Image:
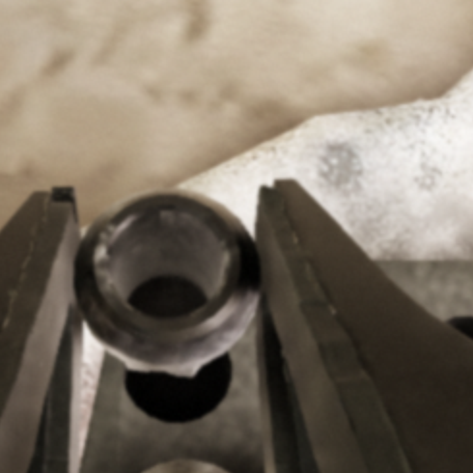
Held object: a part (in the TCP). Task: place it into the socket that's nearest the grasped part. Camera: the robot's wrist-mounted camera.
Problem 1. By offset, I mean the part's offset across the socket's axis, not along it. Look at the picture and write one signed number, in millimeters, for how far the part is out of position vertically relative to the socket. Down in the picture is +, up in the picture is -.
-2.3 mm

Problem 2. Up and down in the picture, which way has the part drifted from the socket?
Up

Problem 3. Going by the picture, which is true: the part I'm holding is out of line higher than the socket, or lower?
higher

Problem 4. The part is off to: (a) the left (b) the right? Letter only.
a

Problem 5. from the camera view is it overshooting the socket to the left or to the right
to the left
